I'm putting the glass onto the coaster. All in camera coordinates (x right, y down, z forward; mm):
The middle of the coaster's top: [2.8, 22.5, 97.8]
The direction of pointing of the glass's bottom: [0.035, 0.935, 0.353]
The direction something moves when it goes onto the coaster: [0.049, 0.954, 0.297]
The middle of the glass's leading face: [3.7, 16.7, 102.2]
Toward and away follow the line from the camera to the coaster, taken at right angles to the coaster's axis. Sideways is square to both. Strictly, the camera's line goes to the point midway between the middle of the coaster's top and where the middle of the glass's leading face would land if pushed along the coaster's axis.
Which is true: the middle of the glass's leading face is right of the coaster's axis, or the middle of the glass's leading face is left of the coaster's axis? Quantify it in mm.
Right, 1 mm

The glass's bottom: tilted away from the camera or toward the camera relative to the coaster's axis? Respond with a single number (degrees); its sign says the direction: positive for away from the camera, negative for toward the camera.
+3

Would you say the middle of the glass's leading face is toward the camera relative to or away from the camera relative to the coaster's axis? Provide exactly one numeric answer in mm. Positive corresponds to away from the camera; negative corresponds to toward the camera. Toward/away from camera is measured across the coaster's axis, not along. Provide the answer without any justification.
+6

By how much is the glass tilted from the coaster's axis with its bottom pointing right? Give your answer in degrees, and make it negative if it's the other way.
-1
